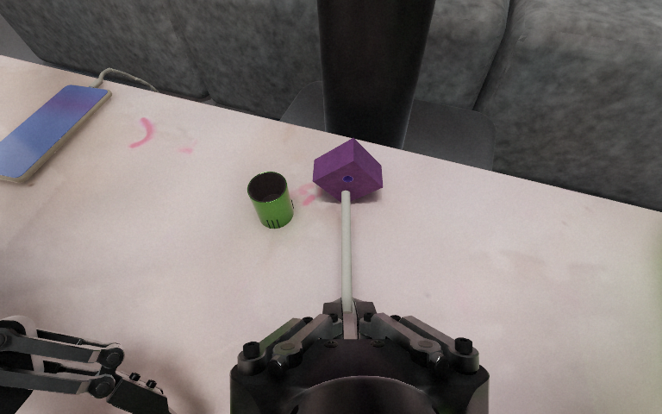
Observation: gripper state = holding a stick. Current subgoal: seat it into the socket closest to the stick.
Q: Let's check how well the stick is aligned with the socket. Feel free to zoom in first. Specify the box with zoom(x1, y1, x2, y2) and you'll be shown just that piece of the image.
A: zoom(300, 140, 400, 240)
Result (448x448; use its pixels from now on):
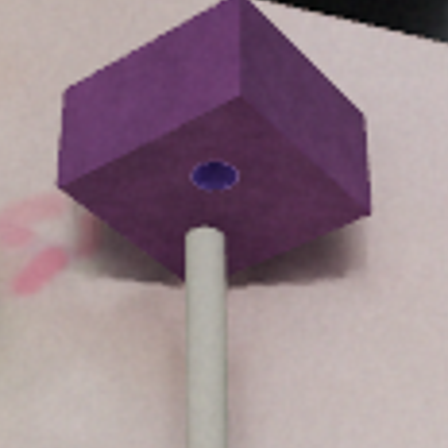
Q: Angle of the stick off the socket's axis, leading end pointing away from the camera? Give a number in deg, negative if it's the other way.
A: -1
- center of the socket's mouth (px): (214, 176)
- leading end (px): (205, 237)
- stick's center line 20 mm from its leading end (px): (205, 322)
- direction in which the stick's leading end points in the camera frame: [0.02, -0.84, 0.54]
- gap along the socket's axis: 13 mm
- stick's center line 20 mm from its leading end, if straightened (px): (204, 321)
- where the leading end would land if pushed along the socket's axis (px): (205, 186)
